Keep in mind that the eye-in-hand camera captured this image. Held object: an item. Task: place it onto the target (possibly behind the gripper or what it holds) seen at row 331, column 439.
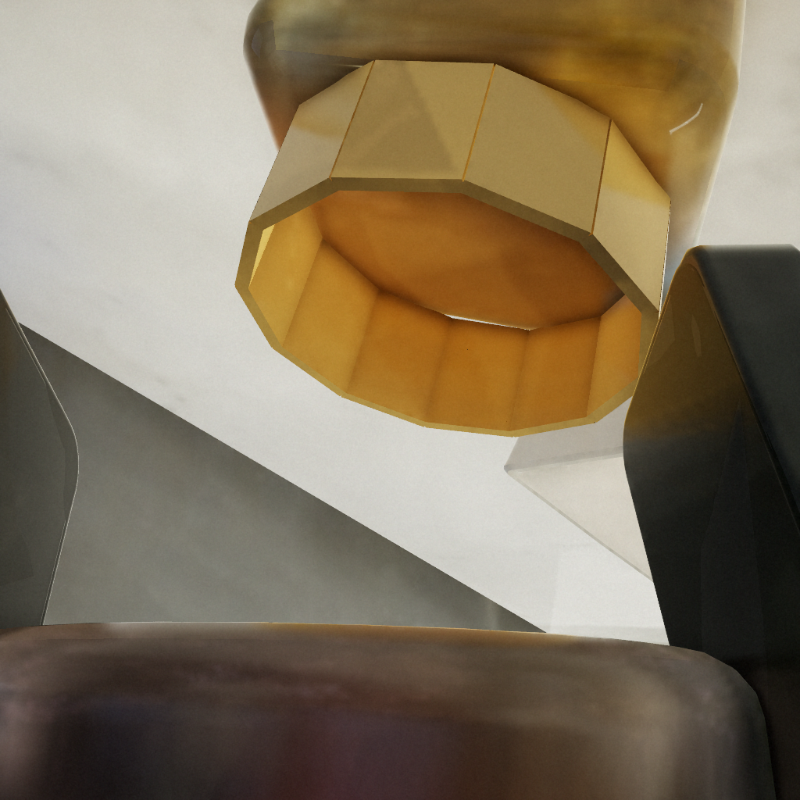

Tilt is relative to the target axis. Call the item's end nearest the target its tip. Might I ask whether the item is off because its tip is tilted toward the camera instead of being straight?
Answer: Yes

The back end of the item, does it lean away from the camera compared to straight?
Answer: Yes

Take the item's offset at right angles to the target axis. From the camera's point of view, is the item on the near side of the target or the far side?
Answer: The near side.

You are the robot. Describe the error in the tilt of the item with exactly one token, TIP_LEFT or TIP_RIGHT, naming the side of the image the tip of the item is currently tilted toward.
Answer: TIP_LEFT

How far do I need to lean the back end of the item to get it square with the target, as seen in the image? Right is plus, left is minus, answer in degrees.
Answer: -13°

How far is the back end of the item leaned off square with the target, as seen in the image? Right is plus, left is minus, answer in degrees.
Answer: 13°
